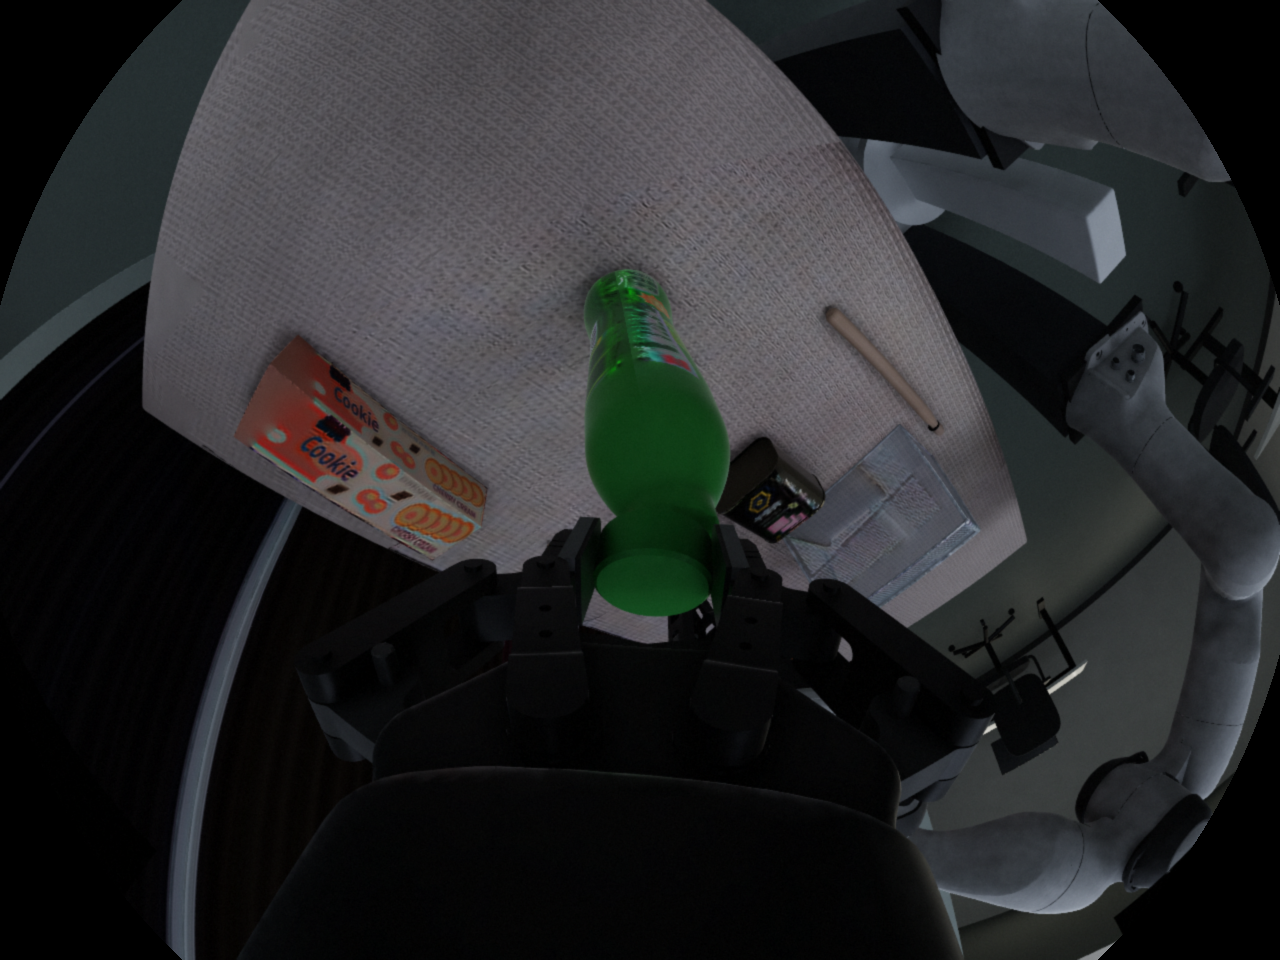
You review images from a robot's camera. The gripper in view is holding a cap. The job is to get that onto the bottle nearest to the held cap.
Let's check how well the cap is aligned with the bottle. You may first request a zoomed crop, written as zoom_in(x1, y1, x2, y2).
zoom_in(560, 390, 800, 630)
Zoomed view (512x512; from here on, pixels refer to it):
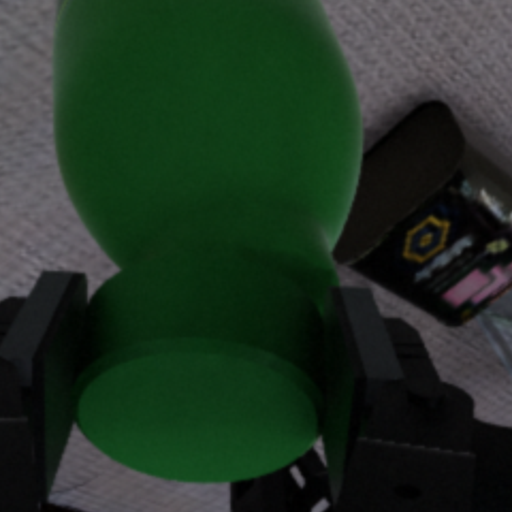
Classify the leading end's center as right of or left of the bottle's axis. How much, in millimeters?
Left, 8.0 mm
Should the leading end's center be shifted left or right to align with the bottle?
Right
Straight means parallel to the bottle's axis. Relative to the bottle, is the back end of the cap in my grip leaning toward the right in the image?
No
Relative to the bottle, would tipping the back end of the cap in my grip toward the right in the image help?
Yes
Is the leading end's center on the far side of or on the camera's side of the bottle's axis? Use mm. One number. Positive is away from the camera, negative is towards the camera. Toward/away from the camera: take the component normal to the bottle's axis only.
-5.2
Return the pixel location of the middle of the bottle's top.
(248, 320)
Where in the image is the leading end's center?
(203, 335)
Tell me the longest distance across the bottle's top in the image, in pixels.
190 px
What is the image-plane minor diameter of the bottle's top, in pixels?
120 px
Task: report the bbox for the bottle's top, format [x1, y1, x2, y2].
[154, 253, 341, 378]
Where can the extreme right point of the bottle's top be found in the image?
(342, 302)
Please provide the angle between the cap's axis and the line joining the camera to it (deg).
52 deg
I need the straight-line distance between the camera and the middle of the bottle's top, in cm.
16.9 cm
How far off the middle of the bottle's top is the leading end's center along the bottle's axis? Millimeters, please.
5.6 mm
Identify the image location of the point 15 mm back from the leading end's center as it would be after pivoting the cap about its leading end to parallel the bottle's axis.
(215, 409)
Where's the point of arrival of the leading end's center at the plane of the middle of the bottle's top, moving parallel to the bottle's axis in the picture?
(199, 310)
